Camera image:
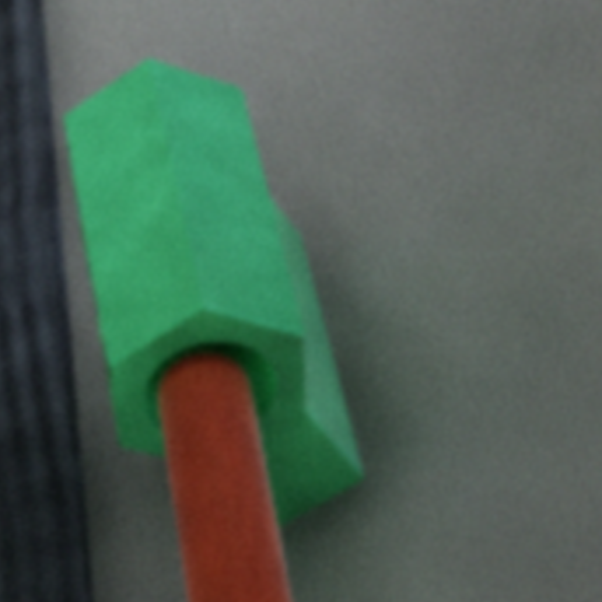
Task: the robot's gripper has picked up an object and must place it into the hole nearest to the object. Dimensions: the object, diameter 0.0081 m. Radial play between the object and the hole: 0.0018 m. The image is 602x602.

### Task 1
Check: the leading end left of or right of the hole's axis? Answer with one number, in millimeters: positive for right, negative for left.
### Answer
-0.5
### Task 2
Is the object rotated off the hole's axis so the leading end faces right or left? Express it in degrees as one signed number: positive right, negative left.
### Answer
1
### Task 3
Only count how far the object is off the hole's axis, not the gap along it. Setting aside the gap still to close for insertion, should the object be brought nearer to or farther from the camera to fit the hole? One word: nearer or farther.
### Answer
farther
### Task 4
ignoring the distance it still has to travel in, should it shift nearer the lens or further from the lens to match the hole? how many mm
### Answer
further from the lens, 1.9 mm
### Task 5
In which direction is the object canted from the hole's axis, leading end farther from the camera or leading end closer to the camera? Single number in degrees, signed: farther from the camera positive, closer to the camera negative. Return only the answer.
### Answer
5
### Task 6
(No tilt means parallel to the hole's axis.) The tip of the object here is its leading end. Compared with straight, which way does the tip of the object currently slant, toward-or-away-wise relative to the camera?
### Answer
Away from the camera
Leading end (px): x=202, y=387
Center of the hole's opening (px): x=210, y=393
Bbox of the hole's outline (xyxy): [144, 341, 276, 441]
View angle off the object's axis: 39 degrees
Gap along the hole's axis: 1.1 mm
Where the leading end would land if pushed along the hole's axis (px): x=201, y=378
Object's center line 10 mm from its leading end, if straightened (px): x=220, y=468
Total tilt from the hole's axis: 5 degrees
